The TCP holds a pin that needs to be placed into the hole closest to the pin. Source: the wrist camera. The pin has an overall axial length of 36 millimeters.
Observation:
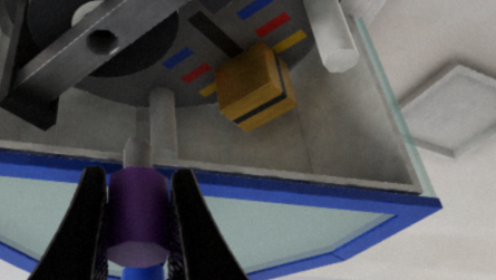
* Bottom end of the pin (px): (137,141)
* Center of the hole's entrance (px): (102,42)
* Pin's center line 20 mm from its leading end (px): (137,200)
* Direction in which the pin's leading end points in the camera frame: [-0.01, -0.79, 0.61]
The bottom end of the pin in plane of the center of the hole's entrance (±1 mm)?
No
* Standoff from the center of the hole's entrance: 37 mm
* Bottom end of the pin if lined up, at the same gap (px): (97,129)
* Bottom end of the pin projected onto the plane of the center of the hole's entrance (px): (137,55)
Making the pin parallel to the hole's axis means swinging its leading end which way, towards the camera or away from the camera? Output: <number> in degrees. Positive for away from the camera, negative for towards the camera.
1
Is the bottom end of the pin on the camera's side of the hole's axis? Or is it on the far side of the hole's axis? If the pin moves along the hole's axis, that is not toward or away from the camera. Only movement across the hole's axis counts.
Far side
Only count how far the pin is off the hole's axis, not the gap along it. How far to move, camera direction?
5 mm toward the camera.
